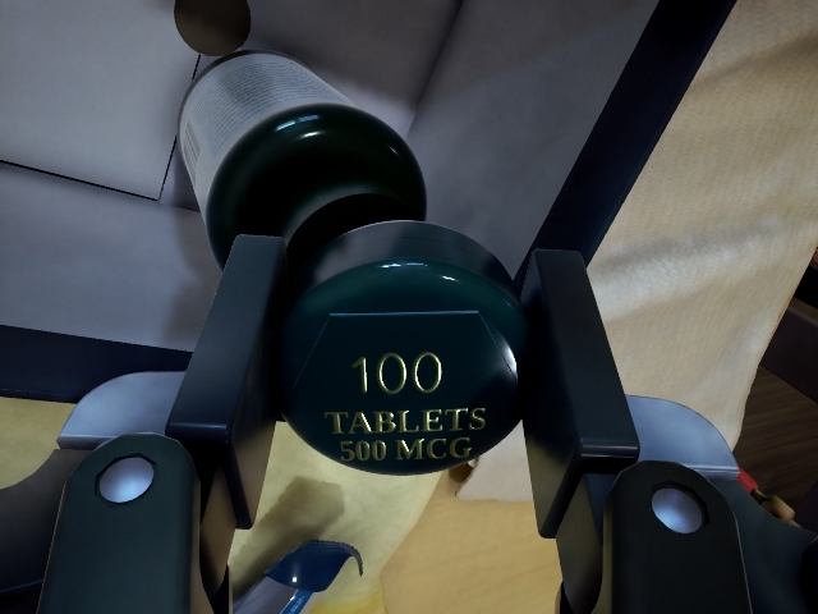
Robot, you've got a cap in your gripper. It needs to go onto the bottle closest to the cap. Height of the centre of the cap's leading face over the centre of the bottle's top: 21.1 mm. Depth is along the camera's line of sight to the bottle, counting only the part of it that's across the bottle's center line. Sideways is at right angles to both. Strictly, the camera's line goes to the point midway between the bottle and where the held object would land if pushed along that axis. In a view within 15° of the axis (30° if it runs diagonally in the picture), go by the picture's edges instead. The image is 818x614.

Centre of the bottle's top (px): [359, 269]
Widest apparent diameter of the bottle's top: 159 px
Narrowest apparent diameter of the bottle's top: 134 px
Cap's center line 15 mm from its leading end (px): [405, 385]
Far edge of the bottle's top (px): [396, 320]
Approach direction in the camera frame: [-0.39, -0.49, 0.78]
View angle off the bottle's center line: 33°
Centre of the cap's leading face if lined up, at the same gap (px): [400, 325]
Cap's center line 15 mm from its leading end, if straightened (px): [441, 380]
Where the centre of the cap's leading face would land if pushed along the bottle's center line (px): [361, 271]
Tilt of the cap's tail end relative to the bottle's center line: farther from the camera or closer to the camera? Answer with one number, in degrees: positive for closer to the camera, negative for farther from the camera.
10
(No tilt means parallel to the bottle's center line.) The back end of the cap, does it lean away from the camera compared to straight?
No
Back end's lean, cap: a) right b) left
b
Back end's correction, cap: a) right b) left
a
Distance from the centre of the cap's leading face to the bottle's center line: 0.6 mm
